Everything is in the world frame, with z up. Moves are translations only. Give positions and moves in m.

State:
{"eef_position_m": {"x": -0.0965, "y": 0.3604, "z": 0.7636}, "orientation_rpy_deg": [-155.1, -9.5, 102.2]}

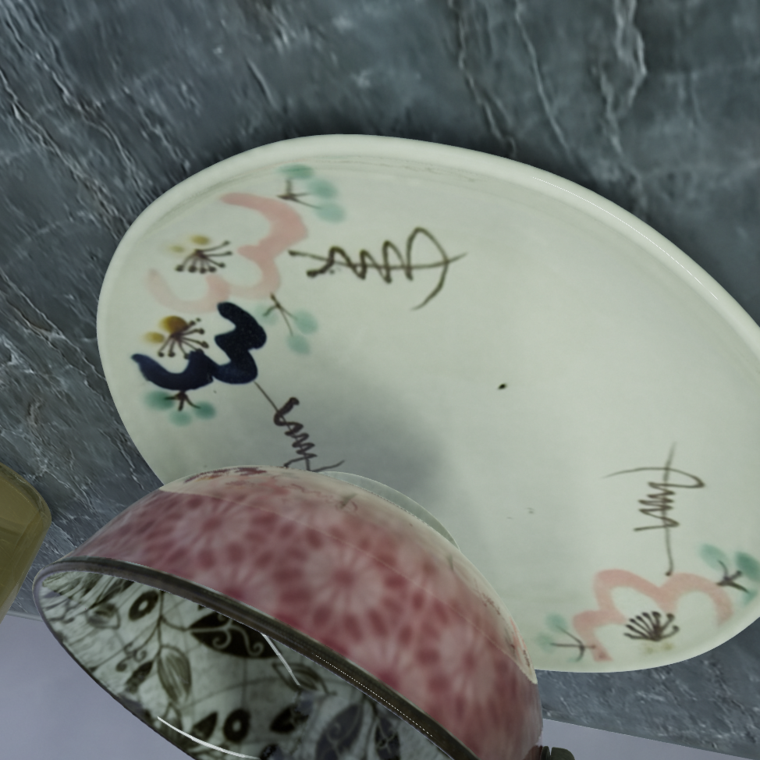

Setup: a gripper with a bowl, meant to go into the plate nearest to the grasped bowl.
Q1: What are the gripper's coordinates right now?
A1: {"x": -0.0965, "y": 0.3604, "z": 0.7636}
